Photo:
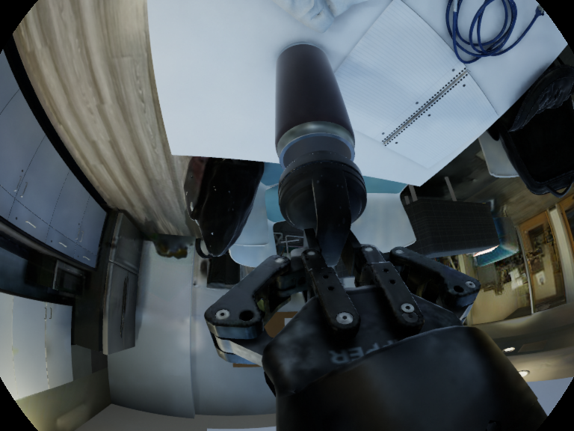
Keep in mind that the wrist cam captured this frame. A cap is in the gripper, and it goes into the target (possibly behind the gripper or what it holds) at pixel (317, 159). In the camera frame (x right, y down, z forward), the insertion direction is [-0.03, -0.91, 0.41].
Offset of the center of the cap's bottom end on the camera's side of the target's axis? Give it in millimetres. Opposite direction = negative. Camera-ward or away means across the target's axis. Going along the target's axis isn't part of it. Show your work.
Leading end at (320, 181), target at (317, 159)
Gap along the axis ≈ 29.6 mm
Pushed straight in, it lands at (317, 156)
Its miss has a component of 3.4 px nearer to the camera
Scale that way ≈ 0.61 px/mm
Offset = 3.4 / 0.61 = 5.6 mm
Answer: 5.6

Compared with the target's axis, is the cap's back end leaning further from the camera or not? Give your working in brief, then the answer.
If it were straight, the cap would be seen about 58° from end-on
It's seen about 43° from end-on
Its back end leans 58 - 43 = 15° nearer to the camera, so its leading end points further from the camera
Answer: no
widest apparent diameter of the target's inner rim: 69 px
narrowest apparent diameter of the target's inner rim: 42 px
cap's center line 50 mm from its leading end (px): (325, 224)
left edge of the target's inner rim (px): (283, 164)
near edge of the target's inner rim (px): (314, 136)
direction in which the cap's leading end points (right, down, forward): [0.01, -0.78, 0.62]
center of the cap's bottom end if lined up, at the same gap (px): (320, 184)
